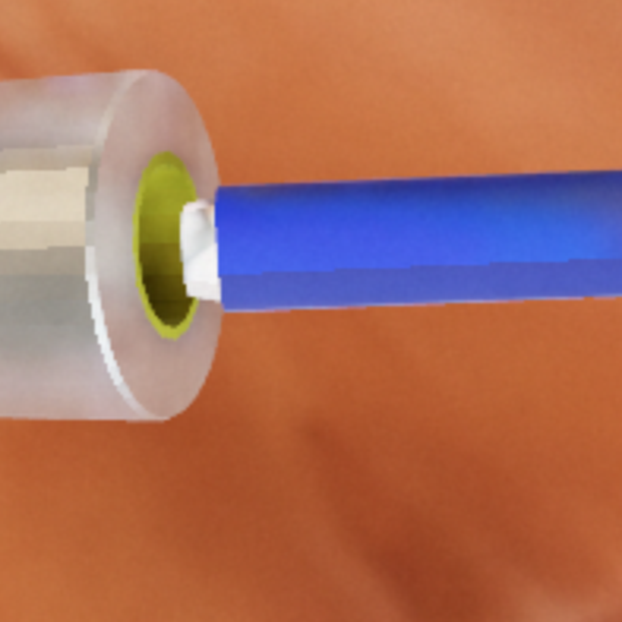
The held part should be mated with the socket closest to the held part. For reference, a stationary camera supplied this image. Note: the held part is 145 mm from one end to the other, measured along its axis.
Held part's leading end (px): x=186, y=250
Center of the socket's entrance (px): x=171, y=245
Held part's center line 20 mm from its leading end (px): x=457, y=241
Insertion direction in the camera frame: [-0.97, 0.02, 0.26]
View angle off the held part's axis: 83 deg
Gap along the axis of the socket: 3.4 mm
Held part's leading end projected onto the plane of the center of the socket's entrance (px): x=144, y=251
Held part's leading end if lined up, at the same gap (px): x=211, y=244
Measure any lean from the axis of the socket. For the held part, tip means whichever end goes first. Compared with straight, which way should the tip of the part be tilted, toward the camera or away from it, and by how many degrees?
Away from the camera, 14°
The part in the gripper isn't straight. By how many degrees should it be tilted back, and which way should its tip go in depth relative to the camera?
14°, tip away from the camera
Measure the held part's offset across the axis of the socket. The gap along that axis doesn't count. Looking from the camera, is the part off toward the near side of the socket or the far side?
Near side
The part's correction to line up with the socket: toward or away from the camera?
Away
